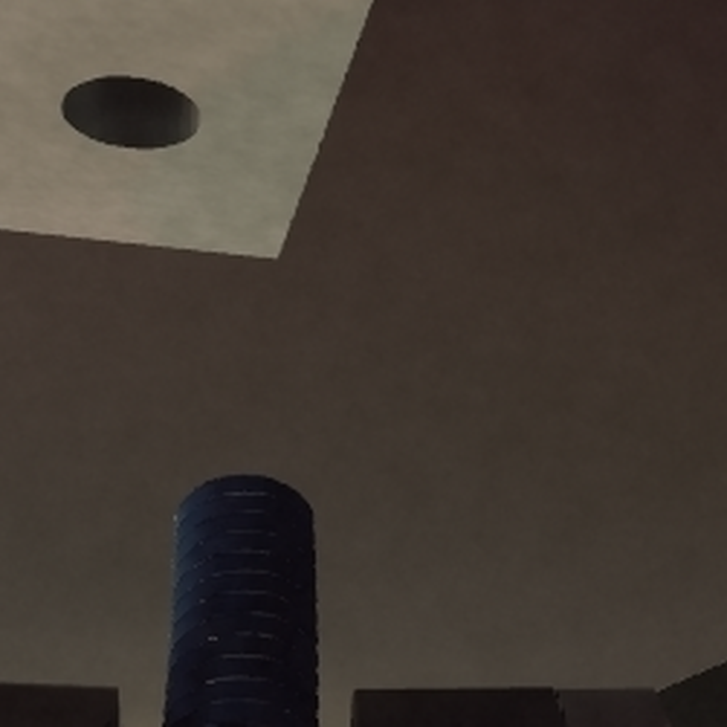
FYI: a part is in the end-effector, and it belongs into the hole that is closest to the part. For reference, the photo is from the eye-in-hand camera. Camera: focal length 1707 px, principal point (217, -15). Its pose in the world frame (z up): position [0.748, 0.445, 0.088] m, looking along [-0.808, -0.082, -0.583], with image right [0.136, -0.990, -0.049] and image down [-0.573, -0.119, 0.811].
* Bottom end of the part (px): (244, 515)
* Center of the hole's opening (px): (131, 113)
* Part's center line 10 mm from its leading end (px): (238, 666)
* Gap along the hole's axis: 0.0278 m
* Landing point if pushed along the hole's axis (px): (261, 99)
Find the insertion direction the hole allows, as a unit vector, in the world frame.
[0.00, 0.00, -1.00]
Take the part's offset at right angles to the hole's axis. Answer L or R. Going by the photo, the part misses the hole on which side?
R
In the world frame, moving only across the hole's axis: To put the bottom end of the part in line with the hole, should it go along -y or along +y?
+y
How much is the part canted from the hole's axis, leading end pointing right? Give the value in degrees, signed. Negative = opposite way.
1
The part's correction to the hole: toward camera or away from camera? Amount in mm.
Away from camera, 2.9 mm.
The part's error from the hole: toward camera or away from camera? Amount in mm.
Toward camera, 2.9 mm.
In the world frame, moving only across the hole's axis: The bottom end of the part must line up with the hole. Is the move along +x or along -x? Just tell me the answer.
-x
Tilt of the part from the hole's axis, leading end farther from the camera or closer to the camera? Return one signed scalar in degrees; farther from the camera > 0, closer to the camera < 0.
23
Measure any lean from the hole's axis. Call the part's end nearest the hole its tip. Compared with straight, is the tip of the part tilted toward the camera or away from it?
The tip is tilted 23° away from the camera.
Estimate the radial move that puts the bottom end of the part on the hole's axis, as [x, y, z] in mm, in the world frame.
[-3.7, 8.3, 0.0]
